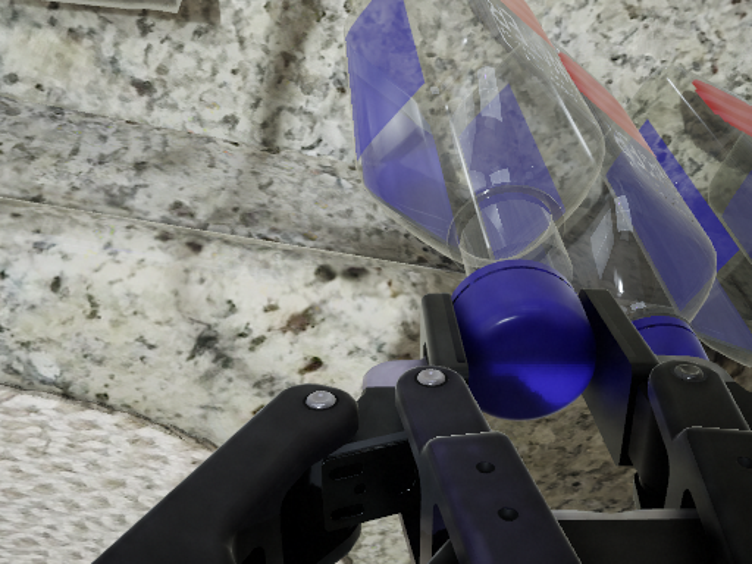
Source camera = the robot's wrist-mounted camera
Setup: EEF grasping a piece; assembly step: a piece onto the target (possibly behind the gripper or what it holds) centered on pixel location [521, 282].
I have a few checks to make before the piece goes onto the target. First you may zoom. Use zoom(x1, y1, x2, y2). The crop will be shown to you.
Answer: zoom(360, 150, 670, 460)
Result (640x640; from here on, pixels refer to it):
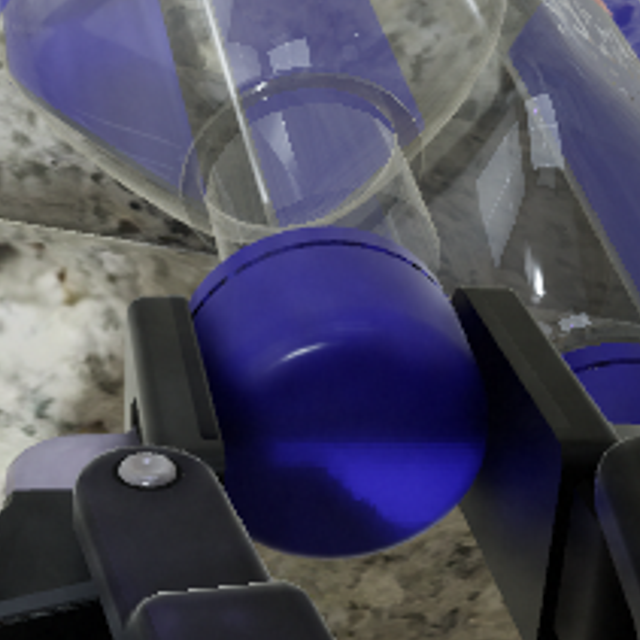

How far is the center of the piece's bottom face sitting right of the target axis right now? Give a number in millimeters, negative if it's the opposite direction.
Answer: -4.9

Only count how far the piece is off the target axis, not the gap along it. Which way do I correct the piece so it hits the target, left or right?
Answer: right

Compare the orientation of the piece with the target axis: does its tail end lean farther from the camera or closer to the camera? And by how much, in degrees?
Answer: 11.6 deg closer

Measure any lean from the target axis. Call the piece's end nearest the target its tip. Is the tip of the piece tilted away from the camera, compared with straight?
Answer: Yes

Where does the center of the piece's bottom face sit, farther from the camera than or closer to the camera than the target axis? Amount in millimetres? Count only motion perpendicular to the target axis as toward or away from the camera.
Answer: 6.2 mm closer

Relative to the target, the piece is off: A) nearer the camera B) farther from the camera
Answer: A
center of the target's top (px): (333, 273)
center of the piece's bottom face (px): (312, 348)
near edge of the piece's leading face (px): (274, 232)
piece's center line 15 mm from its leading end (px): (337, 427)
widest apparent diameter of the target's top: 216 px
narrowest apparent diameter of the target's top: 155 px
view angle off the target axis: 43.3 deg
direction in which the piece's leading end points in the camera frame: [-0.01, -0.50, 0.87]
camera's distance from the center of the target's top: 18.9 cm
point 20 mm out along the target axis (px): (372, 391)
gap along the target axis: 17.0 mm
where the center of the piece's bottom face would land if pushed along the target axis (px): (283, 249)
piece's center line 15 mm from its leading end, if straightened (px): (342, 448)
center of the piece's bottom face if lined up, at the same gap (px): (366, 372)
